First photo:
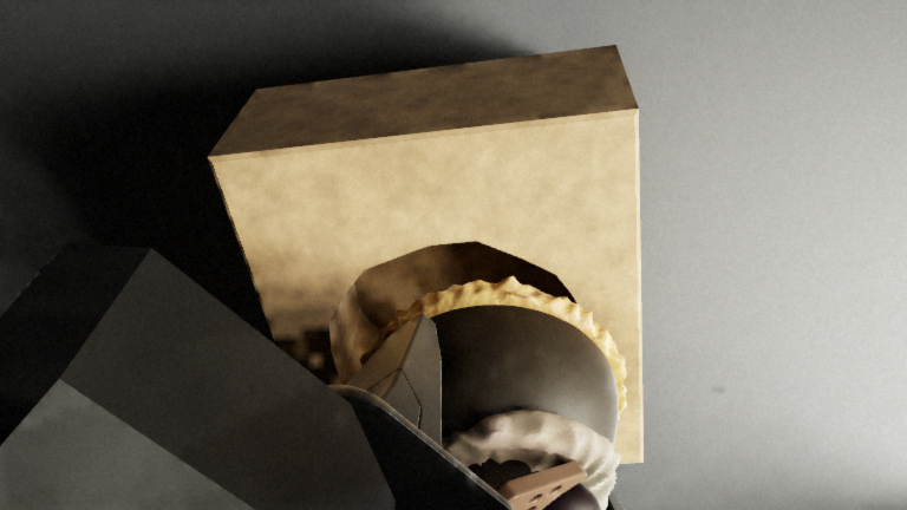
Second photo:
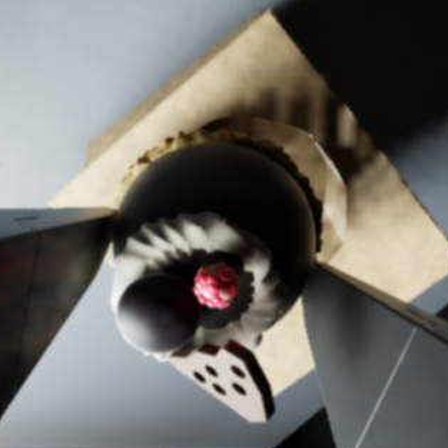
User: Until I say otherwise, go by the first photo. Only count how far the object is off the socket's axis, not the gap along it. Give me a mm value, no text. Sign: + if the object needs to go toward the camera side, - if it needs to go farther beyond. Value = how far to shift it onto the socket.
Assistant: 3.7
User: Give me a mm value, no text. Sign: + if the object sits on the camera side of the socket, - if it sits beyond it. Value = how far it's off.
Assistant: -3.7
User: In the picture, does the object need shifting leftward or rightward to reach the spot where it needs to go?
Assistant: It needs shifting leftward.
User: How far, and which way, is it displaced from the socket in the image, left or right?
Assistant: 8.7 mm right
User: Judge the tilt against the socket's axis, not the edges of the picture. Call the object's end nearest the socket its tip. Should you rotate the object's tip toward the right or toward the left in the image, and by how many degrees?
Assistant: Toward the right, 2°
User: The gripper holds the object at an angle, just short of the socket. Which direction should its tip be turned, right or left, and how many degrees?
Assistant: Right, 2 degrees
